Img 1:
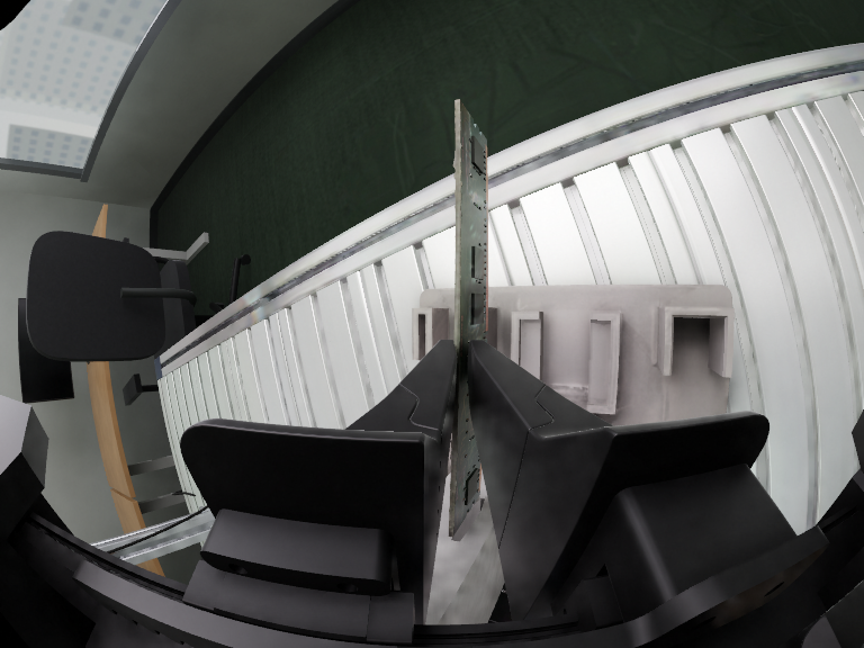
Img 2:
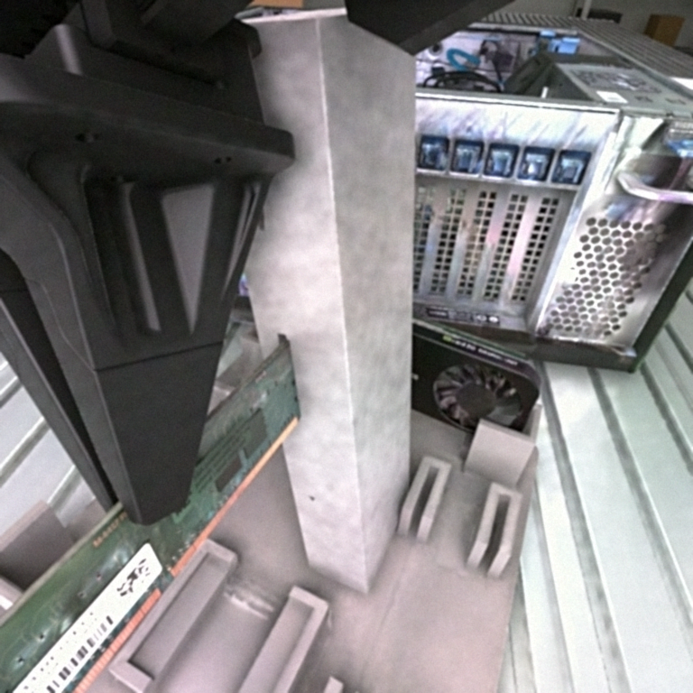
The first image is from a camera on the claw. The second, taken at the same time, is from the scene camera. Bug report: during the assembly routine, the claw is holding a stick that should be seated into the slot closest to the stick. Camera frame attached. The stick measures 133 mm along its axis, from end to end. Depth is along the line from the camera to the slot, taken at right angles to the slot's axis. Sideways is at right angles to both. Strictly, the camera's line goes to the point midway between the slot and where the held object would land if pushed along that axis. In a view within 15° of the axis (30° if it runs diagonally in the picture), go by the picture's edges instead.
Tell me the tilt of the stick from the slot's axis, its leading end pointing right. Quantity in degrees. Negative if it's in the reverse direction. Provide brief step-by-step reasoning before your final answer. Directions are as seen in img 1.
Leading end at [466, 514]
50 mm back along its center line: [471, 375]
If it were straight, that would be at [470, 374]
The difference has a component of 1.7 px right
At about 3.17 px/mm, that's 1.7 / 3.17 = 0.5 mm
Its tail end leans asin(0.5 / 50) = 1° that way, so its leading end points left
Answer: -1

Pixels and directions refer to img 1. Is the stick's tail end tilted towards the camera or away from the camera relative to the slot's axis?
towards

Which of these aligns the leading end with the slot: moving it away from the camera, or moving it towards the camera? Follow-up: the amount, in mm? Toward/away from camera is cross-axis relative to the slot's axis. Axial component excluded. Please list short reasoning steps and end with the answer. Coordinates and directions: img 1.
Img 1: leading end at [466, 514], slot at [470, 517]
Img 2: leading end at [294, 380], slot at [289, 375]
Let g be the gap along the axis, d the offset away from img 1's camera, and s the offset to the right in img 1
s ≈ -1.5 mm
In img 1 it looks 1.4 mm out along the axis: 0.86 g + 0.51 d = 1.4
In img 2 it looks 2.2 mm across the axis (right is positive): 0.8 d - 0.6 s = 2.2
Solving: g = 0.7 mm, d = 1.6 mm
Answer: towards, 1.6 mm

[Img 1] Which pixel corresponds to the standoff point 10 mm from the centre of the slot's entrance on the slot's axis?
[471, 493]

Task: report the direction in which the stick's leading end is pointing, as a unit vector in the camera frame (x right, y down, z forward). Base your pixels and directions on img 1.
[-0.01, 1.00, 0.05]

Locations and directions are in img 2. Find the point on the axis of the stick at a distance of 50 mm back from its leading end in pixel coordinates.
[180, 507]

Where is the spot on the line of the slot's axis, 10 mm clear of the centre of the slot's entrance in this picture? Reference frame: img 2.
[271, 395]

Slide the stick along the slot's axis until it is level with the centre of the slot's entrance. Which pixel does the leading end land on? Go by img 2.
[295, 379]

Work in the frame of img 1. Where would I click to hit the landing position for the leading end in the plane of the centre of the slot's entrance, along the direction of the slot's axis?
[465, 515]

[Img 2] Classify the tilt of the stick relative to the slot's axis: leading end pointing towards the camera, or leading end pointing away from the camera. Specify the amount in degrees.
away, 1°
